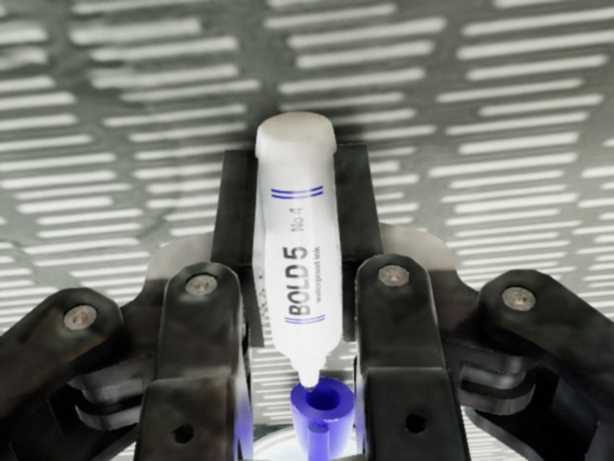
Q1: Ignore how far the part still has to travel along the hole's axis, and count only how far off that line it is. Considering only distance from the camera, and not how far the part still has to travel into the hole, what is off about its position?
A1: It is too far from the camera

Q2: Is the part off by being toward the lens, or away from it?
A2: Away from the lens, 2.5 mm.

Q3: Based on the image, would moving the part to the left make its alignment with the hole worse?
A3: Yes

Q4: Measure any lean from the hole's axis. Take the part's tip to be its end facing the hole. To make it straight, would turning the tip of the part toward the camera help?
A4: Yes
